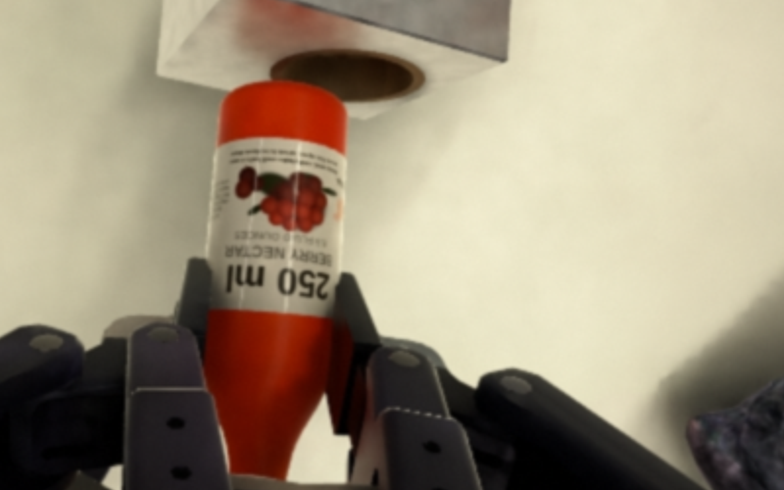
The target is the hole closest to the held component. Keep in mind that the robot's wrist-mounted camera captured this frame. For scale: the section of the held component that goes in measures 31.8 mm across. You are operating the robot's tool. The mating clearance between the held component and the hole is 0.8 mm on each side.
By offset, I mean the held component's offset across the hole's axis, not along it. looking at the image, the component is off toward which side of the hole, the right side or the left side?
the left side

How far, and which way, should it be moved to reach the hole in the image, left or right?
15.1 mm right

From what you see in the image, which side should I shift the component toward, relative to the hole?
The right

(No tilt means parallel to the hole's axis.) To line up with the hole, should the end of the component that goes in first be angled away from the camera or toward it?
toward

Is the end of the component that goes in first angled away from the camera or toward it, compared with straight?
away

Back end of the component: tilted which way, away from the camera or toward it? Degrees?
Toward the camera, 5.1°

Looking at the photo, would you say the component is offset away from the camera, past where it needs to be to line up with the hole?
No

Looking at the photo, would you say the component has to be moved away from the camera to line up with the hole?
Yes

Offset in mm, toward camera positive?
4.2 mm
